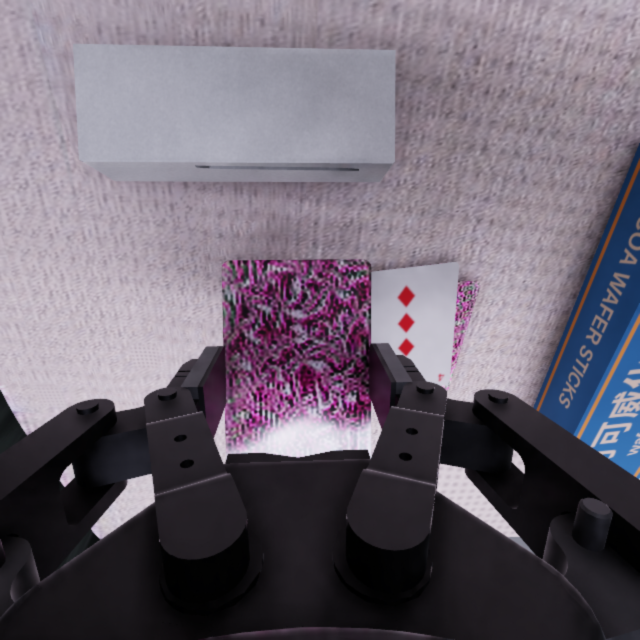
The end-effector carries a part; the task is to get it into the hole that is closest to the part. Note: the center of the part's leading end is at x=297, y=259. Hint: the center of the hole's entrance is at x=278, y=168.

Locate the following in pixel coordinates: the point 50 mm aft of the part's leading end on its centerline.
x=299, y=388

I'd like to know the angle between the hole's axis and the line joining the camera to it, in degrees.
73°

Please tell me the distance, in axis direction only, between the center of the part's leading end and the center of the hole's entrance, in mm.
33.0 mm

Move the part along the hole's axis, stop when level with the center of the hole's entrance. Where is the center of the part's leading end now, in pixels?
x=296, y=170

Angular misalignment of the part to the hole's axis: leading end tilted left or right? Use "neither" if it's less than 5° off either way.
neither

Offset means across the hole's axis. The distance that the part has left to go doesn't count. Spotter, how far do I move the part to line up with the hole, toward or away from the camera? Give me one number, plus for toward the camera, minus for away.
+2.9 mm

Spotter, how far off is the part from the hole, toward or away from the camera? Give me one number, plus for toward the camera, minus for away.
-2.9 mm

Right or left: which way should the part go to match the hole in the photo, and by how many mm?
Left, 6.4 mm
